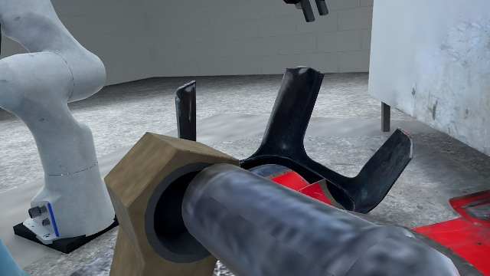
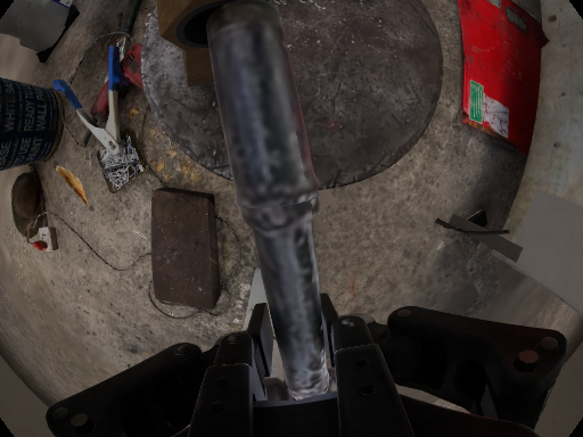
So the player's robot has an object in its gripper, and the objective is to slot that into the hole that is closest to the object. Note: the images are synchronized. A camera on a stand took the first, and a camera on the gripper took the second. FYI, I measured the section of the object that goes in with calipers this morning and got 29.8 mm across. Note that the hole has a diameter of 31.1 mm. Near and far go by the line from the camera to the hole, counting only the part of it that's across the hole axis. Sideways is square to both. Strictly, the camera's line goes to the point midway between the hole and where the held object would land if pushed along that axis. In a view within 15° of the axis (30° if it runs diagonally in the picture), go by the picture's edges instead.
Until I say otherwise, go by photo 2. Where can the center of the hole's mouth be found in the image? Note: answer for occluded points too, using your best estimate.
[220, 26]
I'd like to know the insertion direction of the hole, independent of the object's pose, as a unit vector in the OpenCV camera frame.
[-0.22, -0.94, -0.27]
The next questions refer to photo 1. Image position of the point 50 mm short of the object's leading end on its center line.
[308, 259]
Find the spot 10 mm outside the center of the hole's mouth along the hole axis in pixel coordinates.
[207, 223]
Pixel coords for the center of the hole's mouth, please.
[195, 213]
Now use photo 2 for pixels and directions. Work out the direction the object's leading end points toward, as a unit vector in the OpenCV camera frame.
[-0.20, -0.95, -0.23]
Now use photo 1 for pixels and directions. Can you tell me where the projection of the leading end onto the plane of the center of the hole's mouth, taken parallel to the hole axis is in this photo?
[218, 202]
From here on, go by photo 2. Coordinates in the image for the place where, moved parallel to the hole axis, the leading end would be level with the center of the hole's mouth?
[242, 18]
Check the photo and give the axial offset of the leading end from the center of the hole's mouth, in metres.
0.001 m
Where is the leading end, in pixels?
[242, 20]
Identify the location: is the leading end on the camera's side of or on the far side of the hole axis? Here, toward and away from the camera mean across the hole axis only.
camera's side
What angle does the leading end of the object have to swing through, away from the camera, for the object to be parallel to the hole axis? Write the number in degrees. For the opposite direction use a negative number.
-2
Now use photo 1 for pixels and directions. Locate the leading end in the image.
[219, 203]
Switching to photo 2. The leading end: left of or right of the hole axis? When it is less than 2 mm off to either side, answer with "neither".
right
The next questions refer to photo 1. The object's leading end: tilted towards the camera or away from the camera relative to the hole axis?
away
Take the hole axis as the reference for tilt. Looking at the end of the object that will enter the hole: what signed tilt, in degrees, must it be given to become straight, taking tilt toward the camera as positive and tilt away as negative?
2°
